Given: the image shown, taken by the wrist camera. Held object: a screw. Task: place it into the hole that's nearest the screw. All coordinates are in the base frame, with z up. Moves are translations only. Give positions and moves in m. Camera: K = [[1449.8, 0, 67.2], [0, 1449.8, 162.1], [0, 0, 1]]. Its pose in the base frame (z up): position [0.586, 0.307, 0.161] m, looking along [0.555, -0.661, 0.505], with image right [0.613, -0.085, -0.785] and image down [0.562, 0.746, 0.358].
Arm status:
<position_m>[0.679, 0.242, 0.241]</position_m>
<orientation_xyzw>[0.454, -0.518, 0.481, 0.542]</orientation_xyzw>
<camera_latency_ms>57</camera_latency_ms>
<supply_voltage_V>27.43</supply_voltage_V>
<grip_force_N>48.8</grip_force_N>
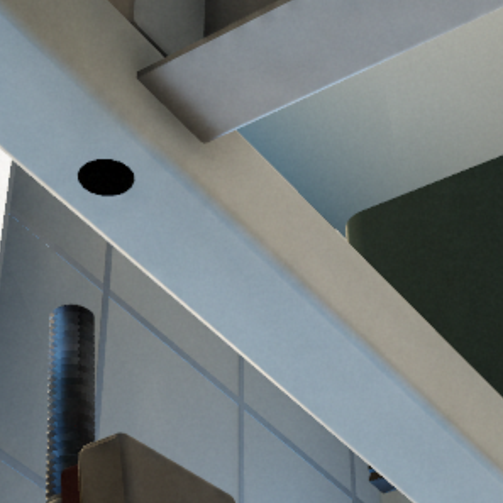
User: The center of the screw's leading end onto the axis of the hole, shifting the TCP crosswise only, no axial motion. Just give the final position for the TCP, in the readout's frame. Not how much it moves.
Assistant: [0.679, 0.242, 0.238]
